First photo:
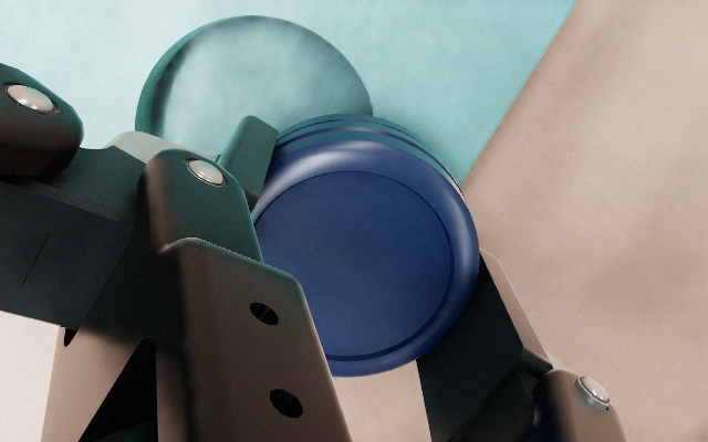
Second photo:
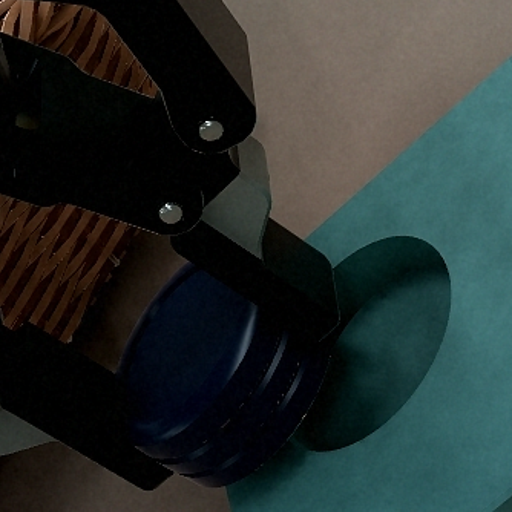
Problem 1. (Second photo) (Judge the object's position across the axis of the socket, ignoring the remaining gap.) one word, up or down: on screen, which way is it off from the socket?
down
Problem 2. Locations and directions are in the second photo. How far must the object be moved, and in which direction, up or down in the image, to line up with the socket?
18.1 mm up
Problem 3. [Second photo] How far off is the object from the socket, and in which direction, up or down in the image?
18.1 mm down
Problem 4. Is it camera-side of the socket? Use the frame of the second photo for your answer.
No.
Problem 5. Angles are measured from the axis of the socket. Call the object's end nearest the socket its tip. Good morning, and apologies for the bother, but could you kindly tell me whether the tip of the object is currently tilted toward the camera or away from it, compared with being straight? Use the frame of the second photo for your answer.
Toward
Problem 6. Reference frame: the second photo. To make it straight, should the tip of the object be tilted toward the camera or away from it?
The tip should be tilted 5° away from the camera.
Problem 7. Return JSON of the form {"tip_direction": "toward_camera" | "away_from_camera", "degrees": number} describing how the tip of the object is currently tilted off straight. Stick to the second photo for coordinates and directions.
{"tip_direction": "toward_camera", "degrees": 5}
